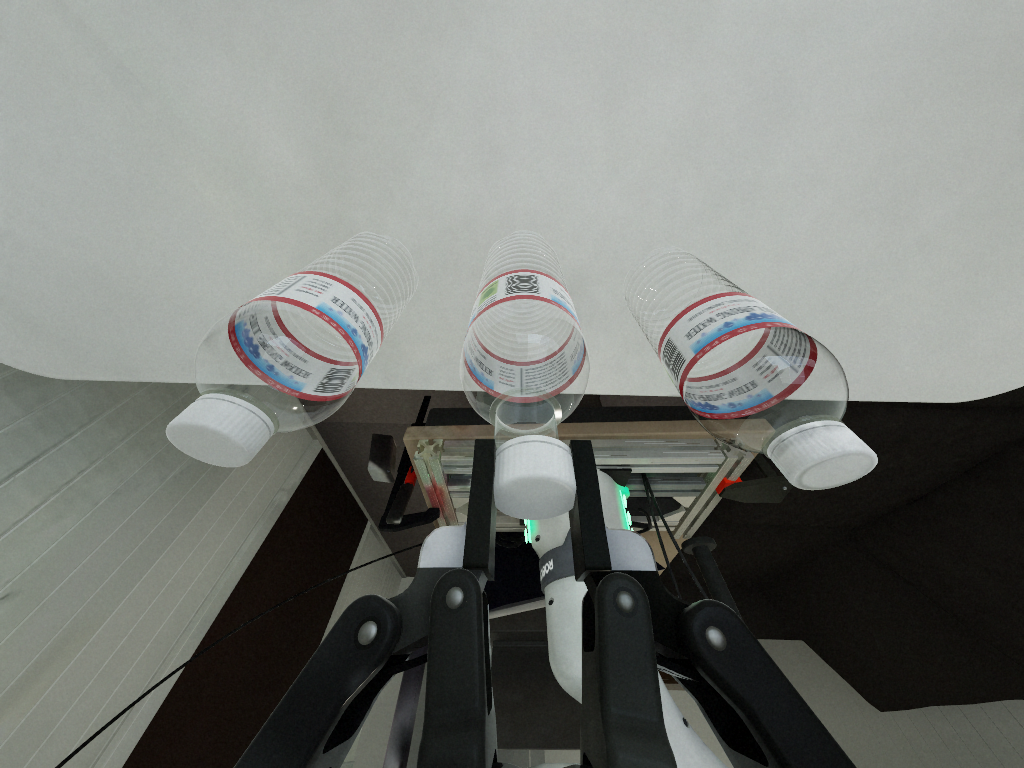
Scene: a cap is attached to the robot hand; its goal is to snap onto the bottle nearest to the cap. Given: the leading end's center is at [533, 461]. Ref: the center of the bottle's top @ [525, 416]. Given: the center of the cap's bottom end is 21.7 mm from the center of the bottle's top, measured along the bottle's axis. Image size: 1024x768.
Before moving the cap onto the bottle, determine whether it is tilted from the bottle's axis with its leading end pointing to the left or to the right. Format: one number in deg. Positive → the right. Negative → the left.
0
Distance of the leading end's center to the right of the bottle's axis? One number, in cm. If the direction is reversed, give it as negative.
0.2
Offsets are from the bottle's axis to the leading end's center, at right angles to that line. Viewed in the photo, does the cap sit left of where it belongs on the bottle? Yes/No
No
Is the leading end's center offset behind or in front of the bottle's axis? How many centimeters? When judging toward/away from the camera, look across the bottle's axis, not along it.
0.0 cm
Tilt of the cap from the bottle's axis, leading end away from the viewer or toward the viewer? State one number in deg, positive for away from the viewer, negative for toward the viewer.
1
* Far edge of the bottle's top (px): [526, 440]
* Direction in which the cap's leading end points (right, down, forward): [0.02, -0.63, 0.78]
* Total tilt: 1°
